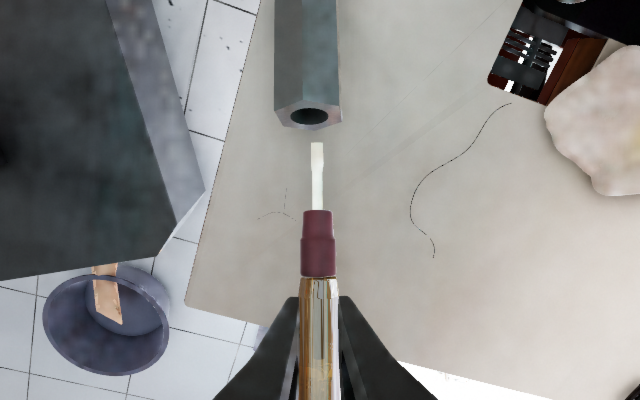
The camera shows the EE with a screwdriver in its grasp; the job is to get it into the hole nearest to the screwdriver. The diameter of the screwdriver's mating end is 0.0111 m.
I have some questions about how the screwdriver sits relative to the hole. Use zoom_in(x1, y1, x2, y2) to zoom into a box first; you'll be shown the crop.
zoom_in(200, 70, 400, 270)
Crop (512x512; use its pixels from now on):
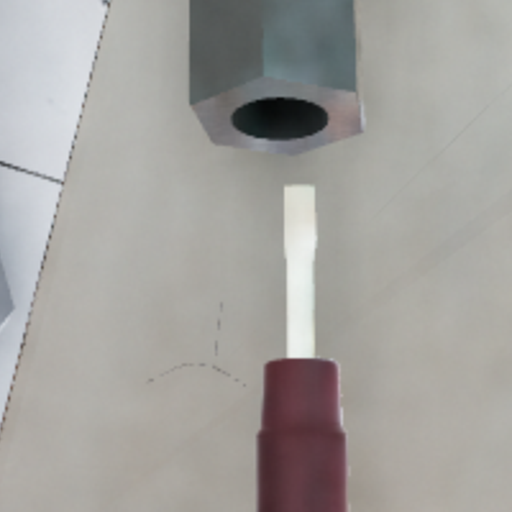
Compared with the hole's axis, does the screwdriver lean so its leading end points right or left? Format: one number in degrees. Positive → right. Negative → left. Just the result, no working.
0
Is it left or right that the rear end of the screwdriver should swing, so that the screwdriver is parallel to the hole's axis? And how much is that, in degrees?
0°
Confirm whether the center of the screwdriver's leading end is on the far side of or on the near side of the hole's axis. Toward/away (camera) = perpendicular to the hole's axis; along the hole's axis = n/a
far side
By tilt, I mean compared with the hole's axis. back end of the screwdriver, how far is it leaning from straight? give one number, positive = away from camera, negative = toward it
+5°
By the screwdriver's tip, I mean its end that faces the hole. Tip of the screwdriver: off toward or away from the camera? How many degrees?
Toward, 5°
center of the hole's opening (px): x=280, y=119
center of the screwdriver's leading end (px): x=299, y=186
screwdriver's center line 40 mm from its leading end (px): x=302, y=510
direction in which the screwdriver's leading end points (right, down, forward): [-0.01, -0.99, 0.13]
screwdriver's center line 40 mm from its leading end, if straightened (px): x=305, y=510
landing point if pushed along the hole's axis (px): x=298, y=130
